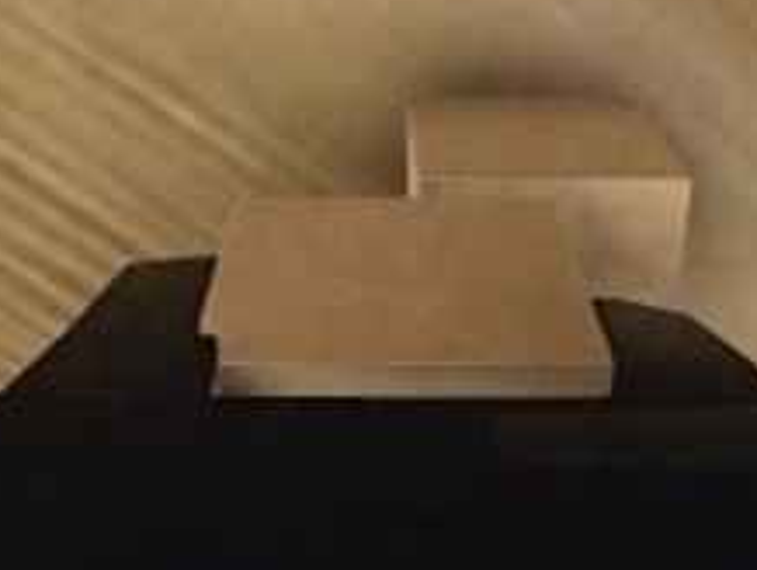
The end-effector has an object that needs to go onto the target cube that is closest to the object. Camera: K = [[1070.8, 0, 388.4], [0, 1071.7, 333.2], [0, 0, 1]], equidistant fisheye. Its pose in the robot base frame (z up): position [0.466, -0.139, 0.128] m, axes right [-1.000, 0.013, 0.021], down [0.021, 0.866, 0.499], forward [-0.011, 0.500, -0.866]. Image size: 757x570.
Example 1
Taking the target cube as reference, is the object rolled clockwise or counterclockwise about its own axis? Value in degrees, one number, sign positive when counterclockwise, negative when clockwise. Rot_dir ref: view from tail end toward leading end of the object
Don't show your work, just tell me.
-0.9

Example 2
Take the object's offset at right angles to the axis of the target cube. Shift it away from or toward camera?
Away

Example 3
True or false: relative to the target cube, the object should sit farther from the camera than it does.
True

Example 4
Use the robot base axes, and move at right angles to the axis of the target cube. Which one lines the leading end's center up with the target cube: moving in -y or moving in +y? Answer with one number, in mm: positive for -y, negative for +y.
-3.2

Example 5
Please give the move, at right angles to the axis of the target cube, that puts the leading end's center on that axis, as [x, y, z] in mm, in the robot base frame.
[-17.1, 3.2, 0.0]

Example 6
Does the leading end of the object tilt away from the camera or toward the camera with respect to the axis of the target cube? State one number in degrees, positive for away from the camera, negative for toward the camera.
-0.1

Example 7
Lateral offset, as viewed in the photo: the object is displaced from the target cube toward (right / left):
Left

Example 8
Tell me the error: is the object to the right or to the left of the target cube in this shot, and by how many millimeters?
To the left, 16.1 millimeters

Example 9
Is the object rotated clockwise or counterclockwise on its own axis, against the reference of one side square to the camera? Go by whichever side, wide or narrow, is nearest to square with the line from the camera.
clockwise

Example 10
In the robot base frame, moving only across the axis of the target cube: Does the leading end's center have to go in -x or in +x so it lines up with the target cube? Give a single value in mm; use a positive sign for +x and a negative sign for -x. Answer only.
-17.1
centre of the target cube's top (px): (550, 302)
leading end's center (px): (393, 333)
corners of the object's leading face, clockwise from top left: (235, 196), (553, 195), (531, 453), (254, 454)
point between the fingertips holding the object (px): (394, 377)
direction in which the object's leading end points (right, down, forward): [-0.01, -0.50, 0.86]
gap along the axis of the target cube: 11.5 mm
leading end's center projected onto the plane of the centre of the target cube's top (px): (391, 278)
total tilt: 0.5 degrees
